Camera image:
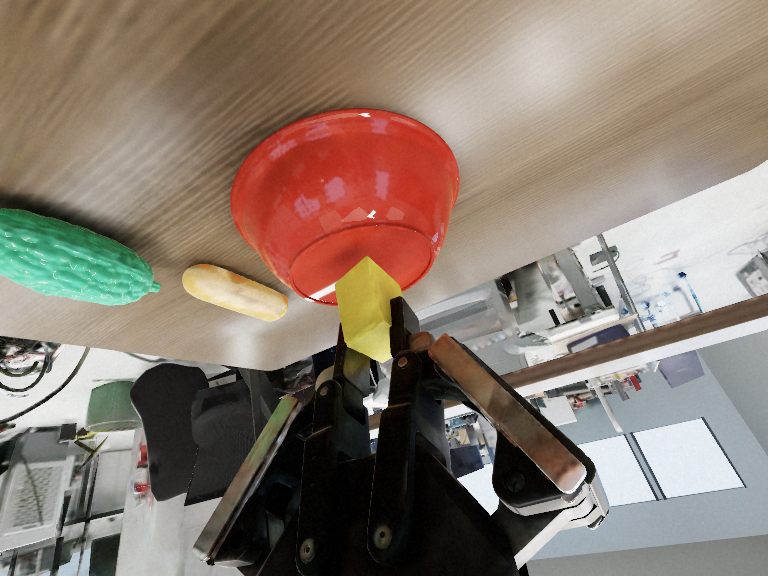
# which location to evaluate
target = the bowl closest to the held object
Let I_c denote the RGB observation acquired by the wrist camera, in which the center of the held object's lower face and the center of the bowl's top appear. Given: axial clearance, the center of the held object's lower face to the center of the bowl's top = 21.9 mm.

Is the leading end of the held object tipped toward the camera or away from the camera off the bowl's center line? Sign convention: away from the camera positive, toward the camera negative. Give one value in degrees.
4

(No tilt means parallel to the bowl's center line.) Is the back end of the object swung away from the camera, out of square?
No

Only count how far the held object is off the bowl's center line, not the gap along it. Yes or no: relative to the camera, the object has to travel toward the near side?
No

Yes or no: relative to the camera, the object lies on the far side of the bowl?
No

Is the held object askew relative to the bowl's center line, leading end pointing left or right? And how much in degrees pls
1° left
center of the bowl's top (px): (363, 271)
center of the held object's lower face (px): (368, 284)
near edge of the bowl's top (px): (354, 228)
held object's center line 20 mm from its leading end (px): (375, 315)
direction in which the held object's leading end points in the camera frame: [-0.22, -0.83, 0.51]
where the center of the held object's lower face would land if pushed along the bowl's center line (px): (361, 253)
